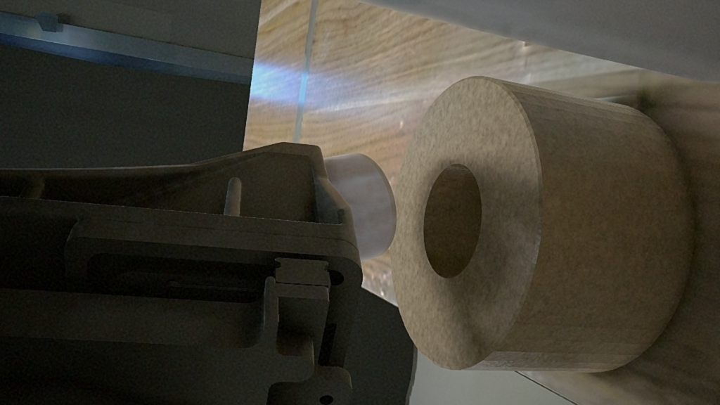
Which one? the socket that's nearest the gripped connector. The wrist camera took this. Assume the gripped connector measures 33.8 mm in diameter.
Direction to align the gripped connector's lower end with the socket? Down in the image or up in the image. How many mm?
down, 2 mm
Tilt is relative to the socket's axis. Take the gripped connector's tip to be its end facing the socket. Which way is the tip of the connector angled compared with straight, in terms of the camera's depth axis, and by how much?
Away from the camera, 14°
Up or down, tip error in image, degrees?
Up 16°
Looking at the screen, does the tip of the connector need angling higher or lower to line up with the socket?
Lower
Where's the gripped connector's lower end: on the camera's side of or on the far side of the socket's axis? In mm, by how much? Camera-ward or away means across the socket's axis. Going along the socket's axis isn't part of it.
far side, 16 mm
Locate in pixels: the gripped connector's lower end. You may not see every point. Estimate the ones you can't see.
(364,205)
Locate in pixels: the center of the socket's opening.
(450,220)
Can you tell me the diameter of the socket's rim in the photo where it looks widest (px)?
115 px
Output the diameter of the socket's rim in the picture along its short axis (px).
57 px
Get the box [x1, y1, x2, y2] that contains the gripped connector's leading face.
[334, 152, 398, 257]
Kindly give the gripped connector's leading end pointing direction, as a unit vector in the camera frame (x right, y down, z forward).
[0.81, -0.18, 0.56]
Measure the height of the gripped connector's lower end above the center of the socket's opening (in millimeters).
22 mm
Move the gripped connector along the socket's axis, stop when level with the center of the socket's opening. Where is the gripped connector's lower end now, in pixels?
(427,212)
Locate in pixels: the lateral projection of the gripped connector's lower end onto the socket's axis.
(383,213)
